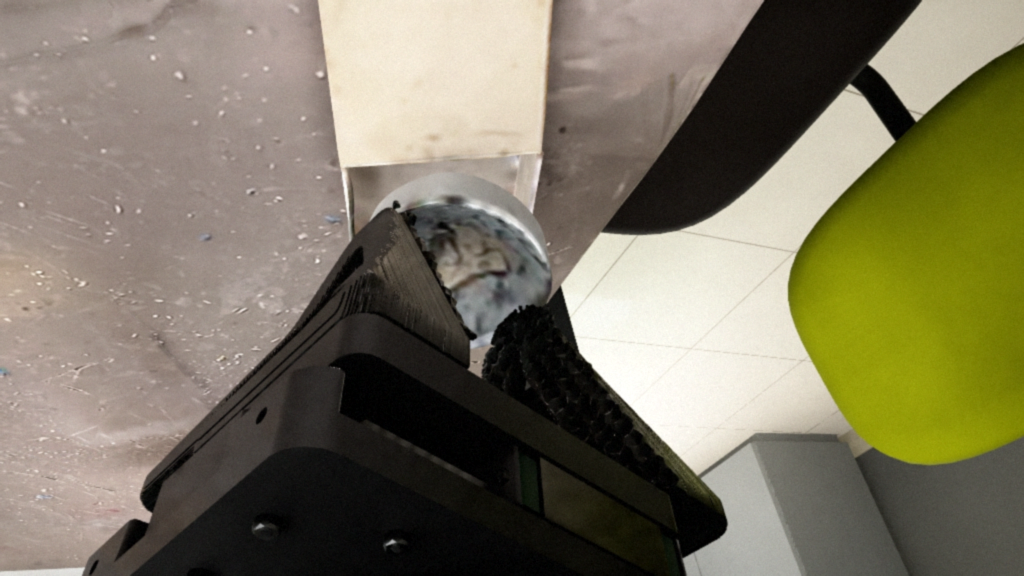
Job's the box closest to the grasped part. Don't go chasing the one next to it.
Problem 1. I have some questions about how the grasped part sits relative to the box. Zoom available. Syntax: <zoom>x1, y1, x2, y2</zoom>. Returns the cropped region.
<zoom>270, 20, 650, 400</zoom>
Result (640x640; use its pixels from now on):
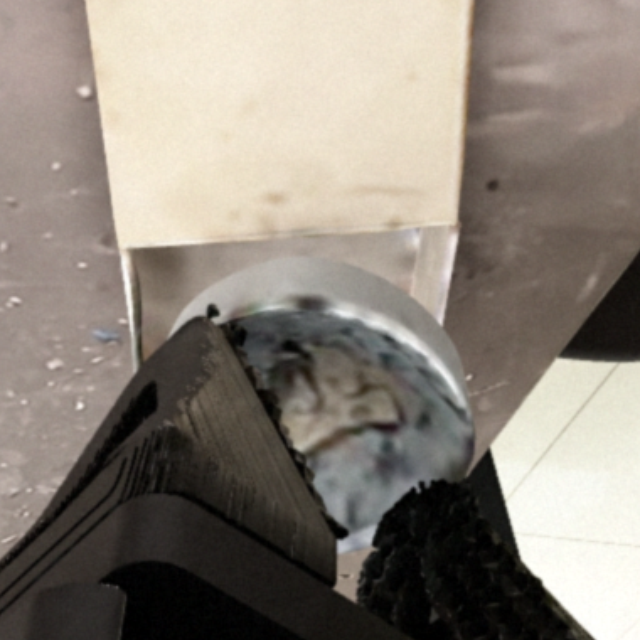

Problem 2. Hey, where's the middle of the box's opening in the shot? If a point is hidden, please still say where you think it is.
(289, 344)

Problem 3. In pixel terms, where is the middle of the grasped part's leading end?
(320, 382)

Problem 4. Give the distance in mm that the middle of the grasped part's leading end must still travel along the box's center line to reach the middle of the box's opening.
15.8 mm

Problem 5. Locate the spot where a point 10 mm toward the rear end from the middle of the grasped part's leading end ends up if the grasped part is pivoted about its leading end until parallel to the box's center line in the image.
(330, 432)

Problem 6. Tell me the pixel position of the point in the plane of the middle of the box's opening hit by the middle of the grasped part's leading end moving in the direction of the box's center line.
(306, 307)

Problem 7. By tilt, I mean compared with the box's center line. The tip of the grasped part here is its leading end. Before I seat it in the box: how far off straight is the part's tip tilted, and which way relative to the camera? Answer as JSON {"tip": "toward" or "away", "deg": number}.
{"tip": "away", "deg": 11}

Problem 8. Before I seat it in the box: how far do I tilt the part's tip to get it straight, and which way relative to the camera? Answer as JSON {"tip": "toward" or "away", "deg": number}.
{"tip": "toward", "deg": 11}

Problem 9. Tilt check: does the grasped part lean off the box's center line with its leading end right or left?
Right

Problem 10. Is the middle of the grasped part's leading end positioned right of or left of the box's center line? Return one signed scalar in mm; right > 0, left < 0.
3.8

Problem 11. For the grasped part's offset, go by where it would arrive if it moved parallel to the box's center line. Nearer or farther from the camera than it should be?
nearer

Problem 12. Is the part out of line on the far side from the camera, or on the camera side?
On the camera side, 8.5 mm.
